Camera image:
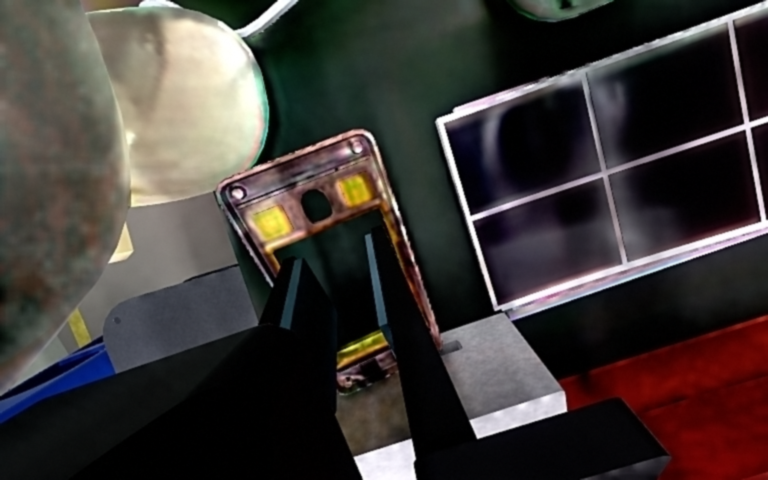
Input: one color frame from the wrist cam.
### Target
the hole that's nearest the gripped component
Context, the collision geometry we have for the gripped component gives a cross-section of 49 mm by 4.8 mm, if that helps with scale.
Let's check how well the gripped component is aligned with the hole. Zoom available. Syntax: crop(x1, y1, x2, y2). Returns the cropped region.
crop(190, 60, 550, 420)
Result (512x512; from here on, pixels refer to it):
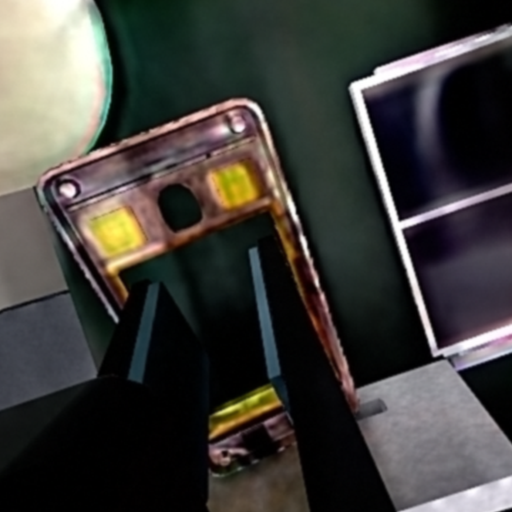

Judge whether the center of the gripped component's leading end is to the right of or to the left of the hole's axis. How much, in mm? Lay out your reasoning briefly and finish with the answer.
Leading end at (288, 441), hole at (308, 429)
Gap along the axis ≈ 0.5 mm
Pushed straight in, it lands at (288, 442)
Its miss has a component of 23.0 px left
Scale that way ≈ 3.3 px/mm
Offset = 23.0 / 3.3 = 7.0 mm
Final answer: left, 7.0 mm

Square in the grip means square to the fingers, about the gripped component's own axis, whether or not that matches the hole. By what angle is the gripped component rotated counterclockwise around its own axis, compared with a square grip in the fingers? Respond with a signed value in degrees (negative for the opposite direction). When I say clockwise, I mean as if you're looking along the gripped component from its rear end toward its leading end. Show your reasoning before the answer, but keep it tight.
Across its leading end, its midline runs from (218, 473) to (355, 409)
Square in the fingers, that would run from (218, 463) to (359, 418)
So it's rolled about 9° counterclockwise
Final answer: 9

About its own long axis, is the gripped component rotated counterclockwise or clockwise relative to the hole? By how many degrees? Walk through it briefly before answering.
Across its leading end, its midline runs from (218, 473) to (355, 409)
Matched to the hole, that would run from (218, 463) to (359, 418)
So it's rolled about 8° counterclockwise
Final answer: counterclockwise, 8°

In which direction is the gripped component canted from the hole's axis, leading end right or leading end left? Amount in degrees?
0°

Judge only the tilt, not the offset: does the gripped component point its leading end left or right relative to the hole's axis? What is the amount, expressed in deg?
0°

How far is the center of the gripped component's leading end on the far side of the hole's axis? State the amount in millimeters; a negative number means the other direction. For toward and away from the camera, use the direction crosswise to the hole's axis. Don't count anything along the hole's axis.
-0.8

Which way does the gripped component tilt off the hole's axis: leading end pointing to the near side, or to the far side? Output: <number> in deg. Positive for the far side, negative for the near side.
1
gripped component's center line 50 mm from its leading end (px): (226, 309)
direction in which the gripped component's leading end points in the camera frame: [0.32, 0.86, 0.41]
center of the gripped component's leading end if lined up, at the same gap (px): (307, 428)
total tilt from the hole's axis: 1°
